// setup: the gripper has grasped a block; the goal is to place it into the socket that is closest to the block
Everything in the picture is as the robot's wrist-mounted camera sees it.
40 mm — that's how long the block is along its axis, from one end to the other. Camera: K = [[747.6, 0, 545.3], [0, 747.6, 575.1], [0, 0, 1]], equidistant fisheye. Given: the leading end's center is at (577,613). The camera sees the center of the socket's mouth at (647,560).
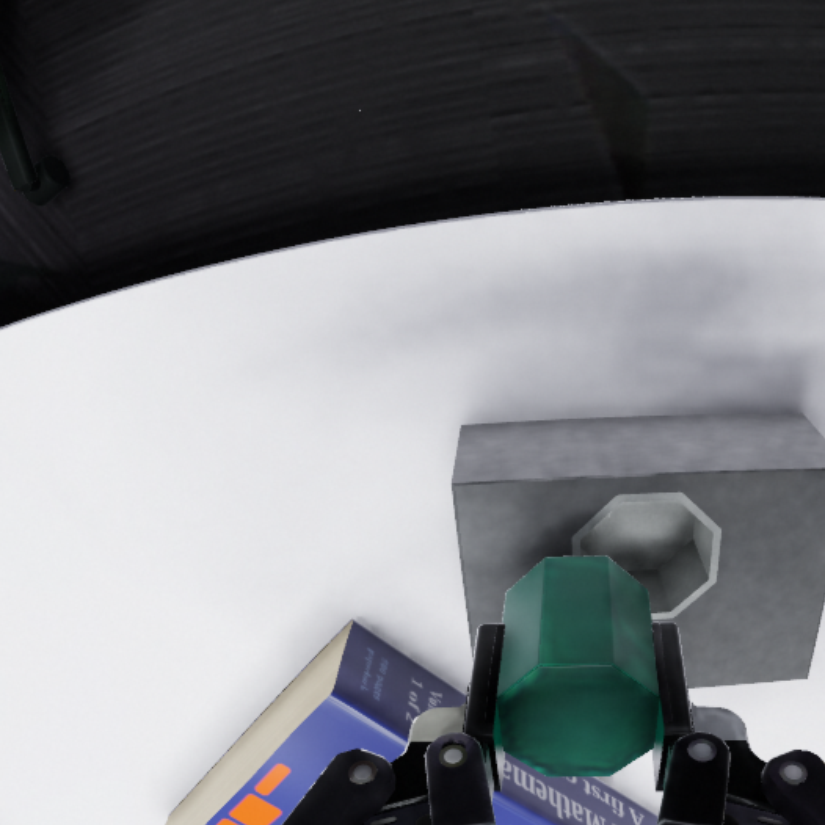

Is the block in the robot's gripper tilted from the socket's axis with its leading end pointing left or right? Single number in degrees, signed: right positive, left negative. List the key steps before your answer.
Leading end at (577,613)
30 mm back along its center line: (578,694)
If it were straight, that would be at (586,690)
The difference has a component of 8.3 px left
At about 4.28 px/mm, that's 8.3 / 4.28 = 1.9 mm
Its tail end leans asin(1.9 / 30) = 4° that way, so its leading end points right
Answer: +4
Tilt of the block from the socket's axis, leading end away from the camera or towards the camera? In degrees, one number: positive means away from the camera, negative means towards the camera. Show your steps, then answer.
If it were straight, the block would be seen about 37° from end-on
It's seen about 39° from end-on
Its tail end leans 39 - 37 = 2° away from the camera, so its leading end points towards the camera
Answer: -2
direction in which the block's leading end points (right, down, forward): [0.02, -0.59, 0.80]
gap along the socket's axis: 23.0 mm
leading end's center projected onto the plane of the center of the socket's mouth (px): (571,565)
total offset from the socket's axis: 22.1 mm
